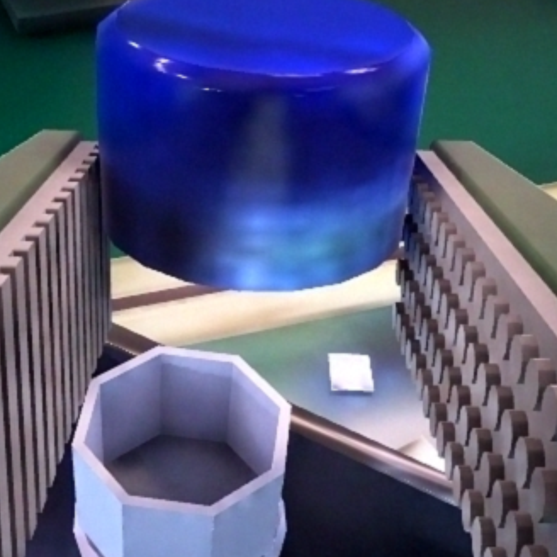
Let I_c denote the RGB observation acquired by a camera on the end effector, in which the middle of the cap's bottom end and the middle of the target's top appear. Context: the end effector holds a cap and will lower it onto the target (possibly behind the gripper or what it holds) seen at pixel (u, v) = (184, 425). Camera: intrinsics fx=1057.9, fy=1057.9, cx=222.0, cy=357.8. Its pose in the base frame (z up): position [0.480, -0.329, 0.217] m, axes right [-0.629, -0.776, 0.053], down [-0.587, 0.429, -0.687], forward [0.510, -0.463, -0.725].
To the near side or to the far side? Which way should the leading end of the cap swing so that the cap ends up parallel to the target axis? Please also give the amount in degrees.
12 deg to the far side
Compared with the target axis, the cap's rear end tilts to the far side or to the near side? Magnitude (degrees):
12 deg to the far side
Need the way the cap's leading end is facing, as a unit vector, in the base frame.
[-0.16, 0.12, -0.98]
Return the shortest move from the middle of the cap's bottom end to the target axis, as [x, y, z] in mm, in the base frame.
[-1.2, 9.6, 0.0]
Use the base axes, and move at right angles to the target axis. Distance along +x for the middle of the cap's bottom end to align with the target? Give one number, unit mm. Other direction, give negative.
-1
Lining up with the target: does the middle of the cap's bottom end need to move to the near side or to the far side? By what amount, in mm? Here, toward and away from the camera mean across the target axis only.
7 mm to the near side
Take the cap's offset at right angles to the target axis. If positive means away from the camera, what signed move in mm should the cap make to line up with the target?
-7 mm
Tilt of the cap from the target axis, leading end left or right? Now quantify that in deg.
1 deg right
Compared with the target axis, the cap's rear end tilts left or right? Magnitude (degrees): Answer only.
1 deg left
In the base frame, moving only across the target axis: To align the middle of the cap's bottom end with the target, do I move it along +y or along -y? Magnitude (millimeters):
10 mm +y
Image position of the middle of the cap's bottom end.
[251, 213]
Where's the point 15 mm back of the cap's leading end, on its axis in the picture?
[260, 85]
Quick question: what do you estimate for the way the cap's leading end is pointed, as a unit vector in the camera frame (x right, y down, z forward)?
[-0.05, 0.82, 0.57]
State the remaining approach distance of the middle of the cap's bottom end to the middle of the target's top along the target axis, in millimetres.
29 mm
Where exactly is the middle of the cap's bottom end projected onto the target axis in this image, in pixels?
[191, 251]
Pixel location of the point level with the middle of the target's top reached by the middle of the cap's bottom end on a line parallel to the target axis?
[235, 386]
